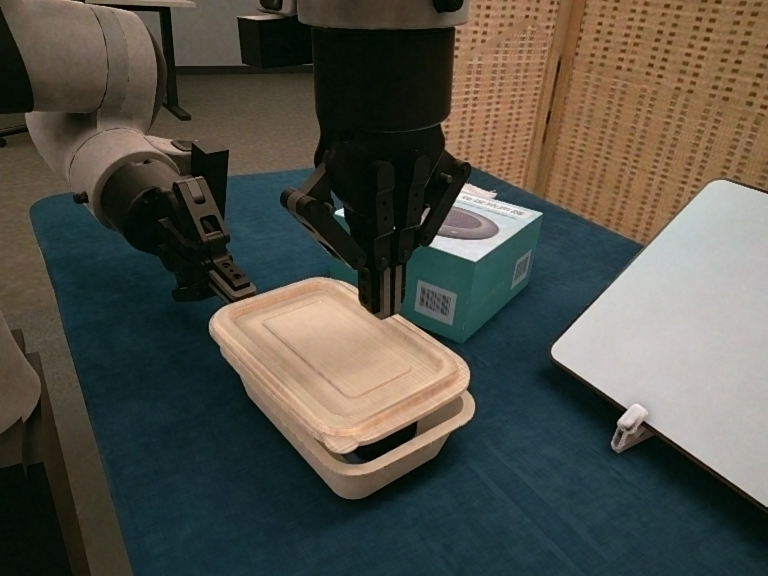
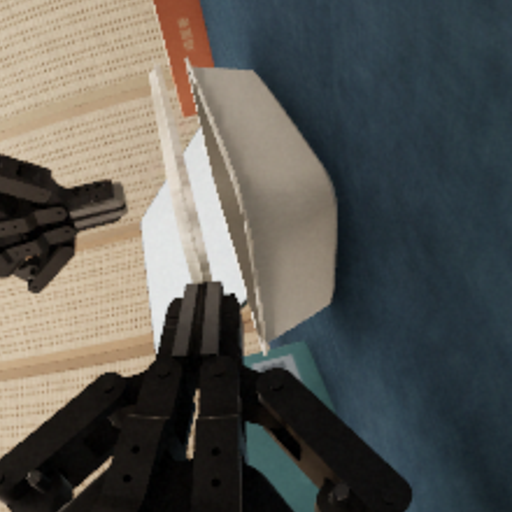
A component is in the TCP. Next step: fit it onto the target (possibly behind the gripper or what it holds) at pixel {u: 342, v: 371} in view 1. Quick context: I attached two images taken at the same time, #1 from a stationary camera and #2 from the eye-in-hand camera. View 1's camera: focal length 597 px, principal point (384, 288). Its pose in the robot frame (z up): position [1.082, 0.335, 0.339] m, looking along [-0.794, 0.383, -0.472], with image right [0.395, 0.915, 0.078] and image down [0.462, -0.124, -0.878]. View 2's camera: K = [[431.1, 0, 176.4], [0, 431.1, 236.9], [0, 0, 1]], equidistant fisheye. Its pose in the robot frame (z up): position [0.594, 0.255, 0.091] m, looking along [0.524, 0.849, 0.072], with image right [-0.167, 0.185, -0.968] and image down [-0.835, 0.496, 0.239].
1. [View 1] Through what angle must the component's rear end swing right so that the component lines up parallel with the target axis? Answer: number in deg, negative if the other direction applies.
1
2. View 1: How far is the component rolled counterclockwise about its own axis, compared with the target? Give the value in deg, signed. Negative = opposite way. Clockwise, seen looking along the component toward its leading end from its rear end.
1
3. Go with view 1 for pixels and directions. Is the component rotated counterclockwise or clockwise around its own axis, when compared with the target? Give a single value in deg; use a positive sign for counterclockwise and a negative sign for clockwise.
1
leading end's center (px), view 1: (334, 348)
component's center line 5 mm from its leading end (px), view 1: (334, 342)
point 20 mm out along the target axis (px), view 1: (343, 348)
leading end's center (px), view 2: (192, 200)
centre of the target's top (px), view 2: (222, 192)
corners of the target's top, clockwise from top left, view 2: (181, 47), (244, 206), (267, 375), (213, 186)
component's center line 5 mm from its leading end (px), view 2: (184, 202)
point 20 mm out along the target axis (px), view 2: (190, 200)
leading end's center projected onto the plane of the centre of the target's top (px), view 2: (223, 192)
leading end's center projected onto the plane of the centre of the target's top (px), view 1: (333, 369)
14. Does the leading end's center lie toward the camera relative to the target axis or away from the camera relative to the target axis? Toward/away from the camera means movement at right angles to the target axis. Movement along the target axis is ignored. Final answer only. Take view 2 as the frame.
toward
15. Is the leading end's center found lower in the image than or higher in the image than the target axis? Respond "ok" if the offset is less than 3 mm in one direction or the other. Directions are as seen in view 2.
ok
